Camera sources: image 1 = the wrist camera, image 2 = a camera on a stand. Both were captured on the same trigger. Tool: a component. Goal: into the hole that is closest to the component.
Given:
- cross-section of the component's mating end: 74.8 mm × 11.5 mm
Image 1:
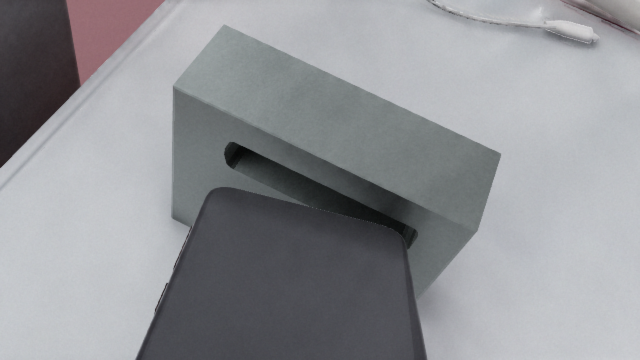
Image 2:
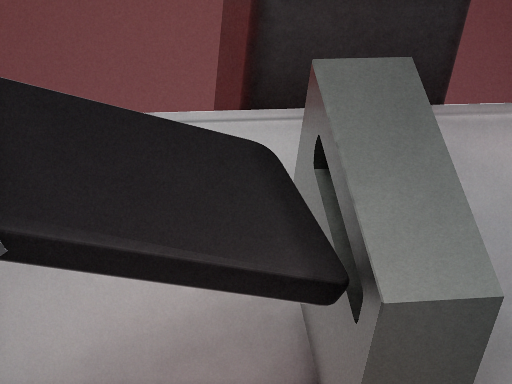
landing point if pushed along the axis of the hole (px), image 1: [317, 195]
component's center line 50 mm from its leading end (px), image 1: [298, 297]
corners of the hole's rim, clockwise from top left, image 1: [226, 138], [421, 231], [406, 253], [222, 164]
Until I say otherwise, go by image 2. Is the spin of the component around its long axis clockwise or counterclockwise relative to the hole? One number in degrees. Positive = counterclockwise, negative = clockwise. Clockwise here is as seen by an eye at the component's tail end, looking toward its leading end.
3
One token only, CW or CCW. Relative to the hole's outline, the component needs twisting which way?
CW
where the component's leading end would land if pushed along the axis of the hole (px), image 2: [336, 221]
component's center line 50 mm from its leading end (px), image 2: [194, 201]
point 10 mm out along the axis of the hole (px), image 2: [308, 225]
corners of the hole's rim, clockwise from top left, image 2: [317, 129], [364, 294], [356, 328], [312, 163]
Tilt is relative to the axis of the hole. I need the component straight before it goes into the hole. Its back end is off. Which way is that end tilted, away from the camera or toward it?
Toward the camera.
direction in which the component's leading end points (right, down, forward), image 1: [0.02, -0.43, 0.90]
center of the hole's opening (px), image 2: [336, 223]
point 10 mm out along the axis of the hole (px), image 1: [307, 216]
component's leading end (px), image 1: [305, 216]
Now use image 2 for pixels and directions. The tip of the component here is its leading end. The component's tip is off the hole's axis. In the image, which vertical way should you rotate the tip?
Up
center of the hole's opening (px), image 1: [317, 196]
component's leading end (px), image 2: [305, 223]
